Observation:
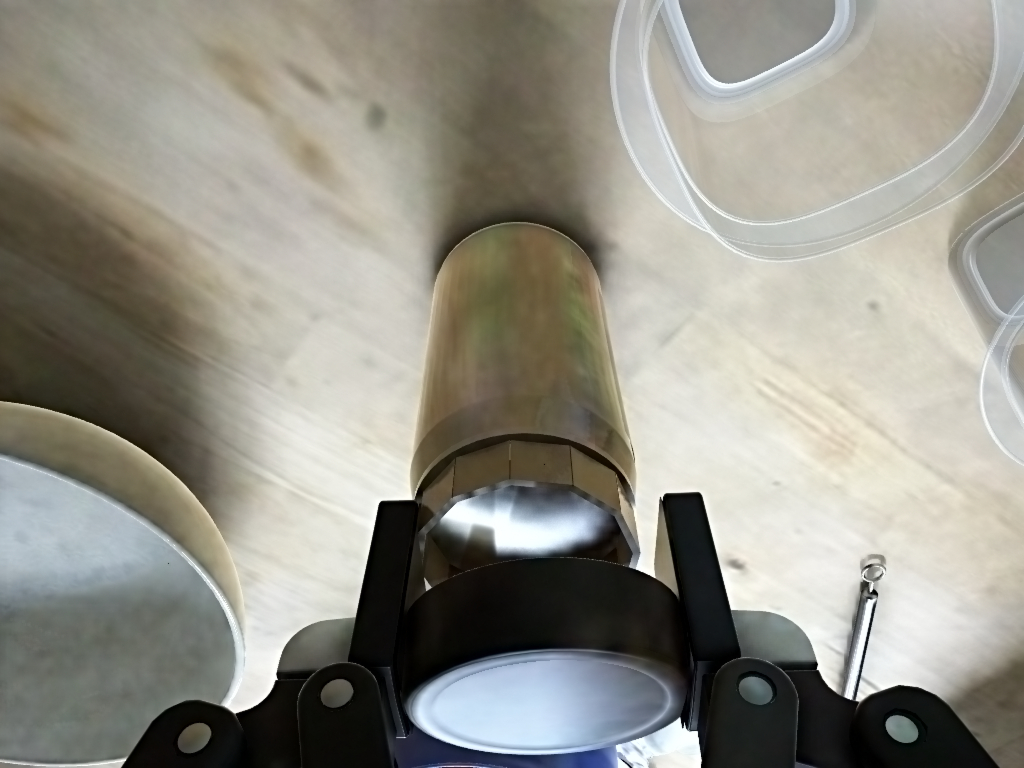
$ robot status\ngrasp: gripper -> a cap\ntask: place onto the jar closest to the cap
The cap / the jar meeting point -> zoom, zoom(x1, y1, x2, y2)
zoom(320, 318, 770, 768)
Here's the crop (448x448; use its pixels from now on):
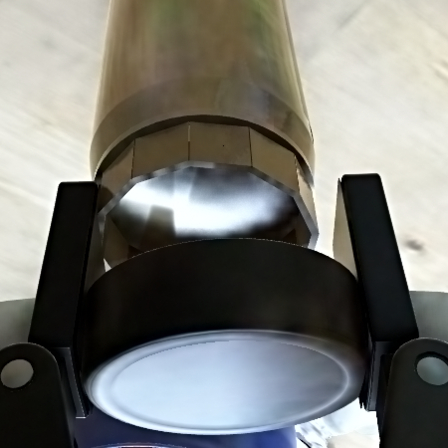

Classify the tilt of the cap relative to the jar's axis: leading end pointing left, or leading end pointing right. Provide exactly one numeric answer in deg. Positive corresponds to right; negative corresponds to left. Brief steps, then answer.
Leading end at (222, 304)
10 mm back along its center line: (225, 360)
If it were straight, that would be at (224, 353)
The difference has a component of 1.7 px right
At about 6.04 px/mm, that's 1.7 / 6.04 = 0.3 mm
Its rear end leans asin(0.3 / 10) = 2° that way, so its leading end points left
So: -2

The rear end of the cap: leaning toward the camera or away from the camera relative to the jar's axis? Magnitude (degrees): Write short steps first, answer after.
Leading end at (222, 304)
10 mm back along its center line: (225, 360)
If it were straight, that would be at (224, 353)
The difference has a component of 7.6 px away from the camera
At about 3.7 px/mm, that's 7.6 / 3.7 = 2.1 mm
Its rear end leans asin(2.1 / 10) = 12° that way, so its leading end points toward the camera
So: Away, 12 degrees

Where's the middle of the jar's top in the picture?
(204, 245)

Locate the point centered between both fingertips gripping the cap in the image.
(219, 205)

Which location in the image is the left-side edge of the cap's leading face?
(84, 310)

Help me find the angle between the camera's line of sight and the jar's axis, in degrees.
48 degrees

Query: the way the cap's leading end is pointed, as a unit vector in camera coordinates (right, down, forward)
[-0.03, -0.73, 0.68]

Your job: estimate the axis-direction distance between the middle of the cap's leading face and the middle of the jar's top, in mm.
13.6 mm

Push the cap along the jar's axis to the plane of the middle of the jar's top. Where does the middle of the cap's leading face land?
(220, 245)
